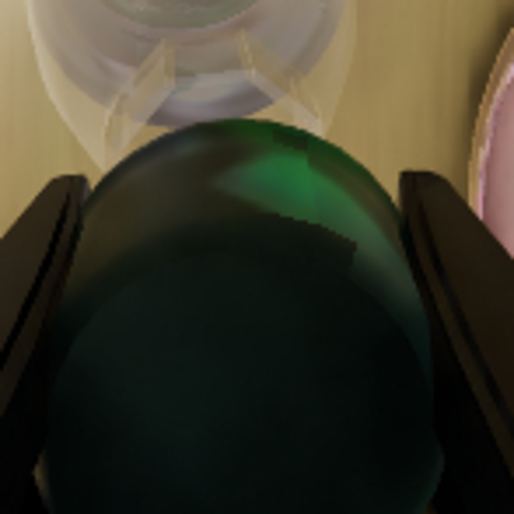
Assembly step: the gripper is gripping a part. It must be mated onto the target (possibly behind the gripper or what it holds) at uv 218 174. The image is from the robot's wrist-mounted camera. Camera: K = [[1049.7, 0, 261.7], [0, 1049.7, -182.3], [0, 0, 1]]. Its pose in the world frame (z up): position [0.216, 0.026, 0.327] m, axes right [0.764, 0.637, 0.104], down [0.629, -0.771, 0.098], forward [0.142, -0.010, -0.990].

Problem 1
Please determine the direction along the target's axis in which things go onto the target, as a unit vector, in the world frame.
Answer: [0.00, 0.00, -1.00]

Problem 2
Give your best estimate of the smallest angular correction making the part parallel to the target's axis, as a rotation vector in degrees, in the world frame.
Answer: [-1, 4, 0]

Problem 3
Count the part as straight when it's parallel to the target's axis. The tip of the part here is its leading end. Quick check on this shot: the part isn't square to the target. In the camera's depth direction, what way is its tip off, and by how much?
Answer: Away from the camera, 2°

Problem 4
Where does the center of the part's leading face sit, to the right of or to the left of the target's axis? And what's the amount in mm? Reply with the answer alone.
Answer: Right, 0.1 mm

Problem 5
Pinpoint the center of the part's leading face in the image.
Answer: (237, 297)

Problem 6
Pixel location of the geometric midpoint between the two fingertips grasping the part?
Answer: (238, 234)

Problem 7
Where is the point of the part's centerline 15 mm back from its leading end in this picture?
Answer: (240, 404)

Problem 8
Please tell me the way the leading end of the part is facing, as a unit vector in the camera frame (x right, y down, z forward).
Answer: [-0.04, -0.07, 1.00]

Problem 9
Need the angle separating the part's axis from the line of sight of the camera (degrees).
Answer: 28 degrees

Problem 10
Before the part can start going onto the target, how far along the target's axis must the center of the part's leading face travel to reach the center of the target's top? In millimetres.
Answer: 24.7 mm

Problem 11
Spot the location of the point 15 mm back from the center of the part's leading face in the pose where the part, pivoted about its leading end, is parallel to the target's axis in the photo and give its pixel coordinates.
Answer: (254, 410)

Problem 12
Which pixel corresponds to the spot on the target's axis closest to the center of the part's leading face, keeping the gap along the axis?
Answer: (236, 298)

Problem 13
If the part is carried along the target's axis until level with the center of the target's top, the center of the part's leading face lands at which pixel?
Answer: (219, 174)
